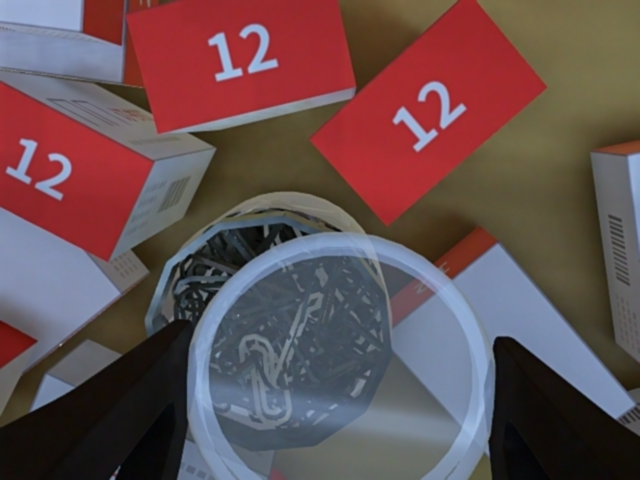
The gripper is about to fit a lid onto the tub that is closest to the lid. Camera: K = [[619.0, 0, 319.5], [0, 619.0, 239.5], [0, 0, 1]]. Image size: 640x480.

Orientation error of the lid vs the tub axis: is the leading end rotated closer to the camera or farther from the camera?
Farther
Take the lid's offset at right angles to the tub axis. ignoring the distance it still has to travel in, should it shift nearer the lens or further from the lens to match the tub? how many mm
nearer the lens, 2.9 mm
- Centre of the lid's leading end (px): (339, 378)
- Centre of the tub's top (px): (268, 338)
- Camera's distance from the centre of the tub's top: 12.4 cm
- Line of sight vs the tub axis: 21 degrees
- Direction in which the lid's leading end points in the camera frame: [0.04, -0.08, 1.00]
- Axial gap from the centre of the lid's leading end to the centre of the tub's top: 5.7 mm
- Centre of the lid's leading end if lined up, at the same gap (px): (264, 348)
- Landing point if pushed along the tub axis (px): (339, 366)
